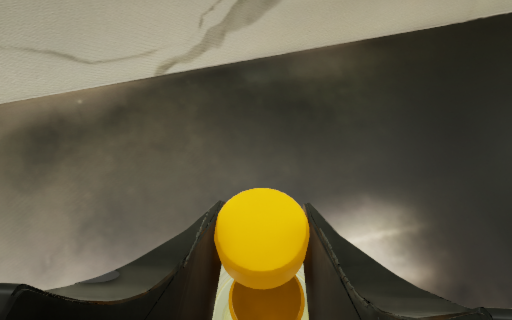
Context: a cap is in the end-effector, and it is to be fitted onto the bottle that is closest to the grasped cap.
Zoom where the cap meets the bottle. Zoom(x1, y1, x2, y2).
zoom(160, 80, 400, 320)
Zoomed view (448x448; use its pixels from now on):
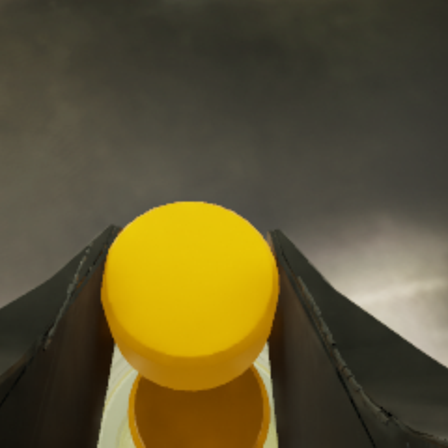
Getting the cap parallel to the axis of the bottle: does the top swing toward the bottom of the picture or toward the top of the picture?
down
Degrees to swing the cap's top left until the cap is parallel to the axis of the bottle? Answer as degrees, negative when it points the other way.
-1
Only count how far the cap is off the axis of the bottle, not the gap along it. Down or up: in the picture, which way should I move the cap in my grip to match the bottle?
down
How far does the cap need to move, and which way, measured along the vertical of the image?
16.5 mm toward the bottom
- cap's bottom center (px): (190, 307)
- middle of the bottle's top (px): (199, 404)
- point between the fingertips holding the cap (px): (193, 221)
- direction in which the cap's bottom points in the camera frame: [0.03, 0.58, 0.82]
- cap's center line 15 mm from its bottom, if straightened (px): (190, 285)
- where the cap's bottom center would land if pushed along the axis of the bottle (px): (191, 324)
